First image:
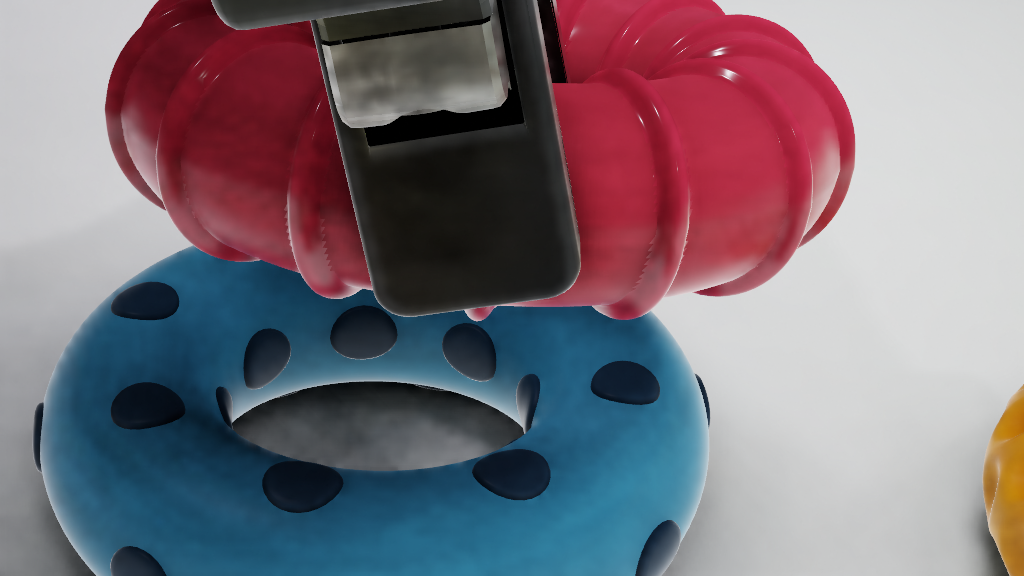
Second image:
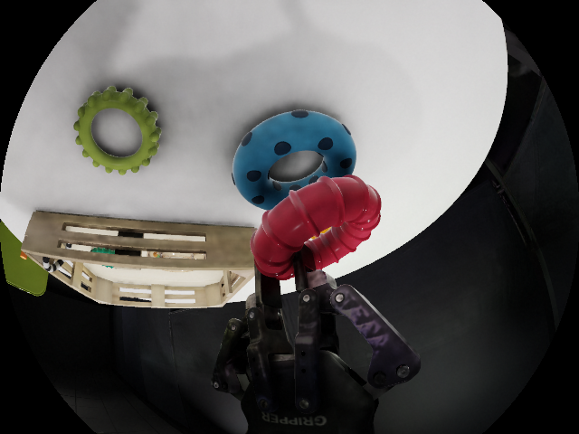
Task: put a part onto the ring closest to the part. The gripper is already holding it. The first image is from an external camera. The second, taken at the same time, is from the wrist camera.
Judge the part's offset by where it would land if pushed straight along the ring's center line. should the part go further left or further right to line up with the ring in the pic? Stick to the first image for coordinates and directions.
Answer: further left

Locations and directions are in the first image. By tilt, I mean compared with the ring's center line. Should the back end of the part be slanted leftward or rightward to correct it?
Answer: It should be slanted leftward.

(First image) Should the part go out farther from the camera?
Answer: Yes

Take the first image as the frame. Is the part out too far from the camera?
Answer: No

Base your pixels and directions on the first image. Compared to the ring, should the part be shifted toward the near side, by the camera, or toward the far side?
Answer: Toward the far side, 7 mm.

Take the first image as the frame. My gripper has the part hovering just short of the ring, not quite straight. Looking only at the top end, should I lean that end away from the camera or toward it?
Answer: Toward the camera.

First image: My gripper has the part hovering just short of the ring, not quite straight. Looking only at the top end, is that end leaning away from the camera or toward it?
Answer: Away from the camera.
